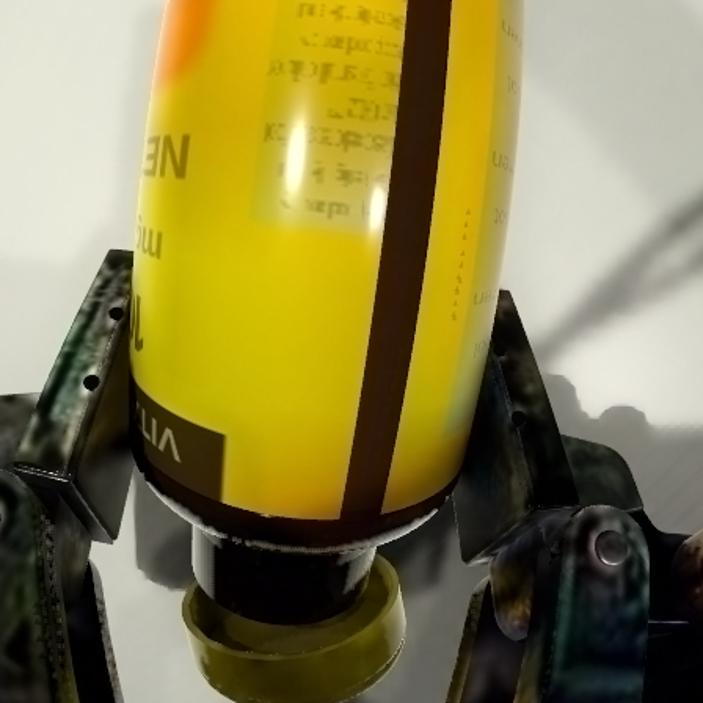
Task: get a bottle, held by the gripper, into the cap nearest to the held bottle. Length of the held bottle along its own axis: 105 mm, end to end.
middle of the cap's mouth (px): (288, 591)
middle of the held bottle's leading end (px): (281, 562)
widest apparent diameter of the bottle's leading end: 177 px
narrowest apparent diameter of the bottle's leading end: 111 px
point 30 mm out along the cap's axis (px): (261, 444)
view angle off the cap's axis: 56°
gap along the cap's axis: 7.9 mm
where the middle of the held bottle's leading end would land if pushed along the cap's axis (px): (288, 597)

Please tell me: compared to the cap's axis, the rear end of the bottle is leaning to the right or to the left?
right

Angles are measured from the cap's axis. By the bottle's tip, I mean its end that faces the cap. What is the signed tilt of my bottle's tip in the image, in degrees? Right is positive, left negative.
-13°

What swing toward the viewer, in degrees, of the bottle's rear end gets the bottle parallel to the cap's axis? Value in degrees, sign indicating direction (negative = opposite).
-13

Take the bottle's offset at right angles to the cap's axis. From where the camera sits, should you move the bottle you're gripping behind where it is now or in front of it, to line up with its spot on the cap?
Behind
